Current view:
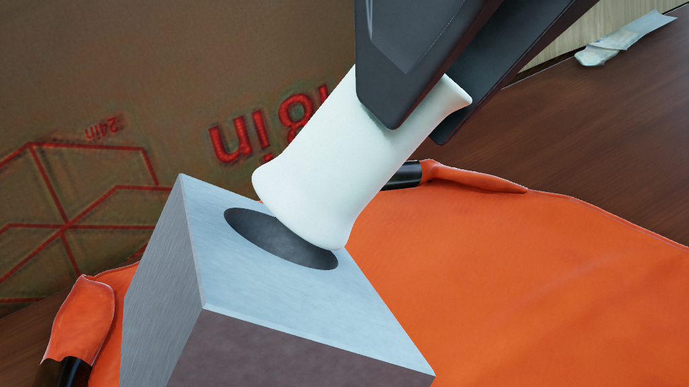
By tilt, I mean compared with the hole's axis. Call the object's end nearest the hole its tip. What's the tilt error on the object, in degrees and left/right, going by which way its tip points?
14° left
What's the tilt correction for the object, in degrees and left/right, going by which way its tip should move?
14° right
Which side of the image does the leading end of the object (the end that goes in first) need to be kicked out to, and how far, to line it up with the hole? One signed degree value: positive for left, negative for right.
-14°
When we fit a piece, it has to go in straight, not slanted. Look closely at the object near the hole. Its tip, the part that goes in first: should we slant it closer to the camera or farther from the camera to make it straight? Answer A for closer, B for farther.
A
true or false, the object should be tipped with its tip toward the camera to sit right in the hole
true
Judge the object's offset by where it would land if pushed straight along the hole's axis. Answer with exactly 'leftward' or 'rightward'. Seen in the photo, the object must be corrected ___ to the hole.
leftward
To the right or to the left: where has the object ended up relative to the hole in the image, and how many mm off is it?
To the right, 0.6 mm
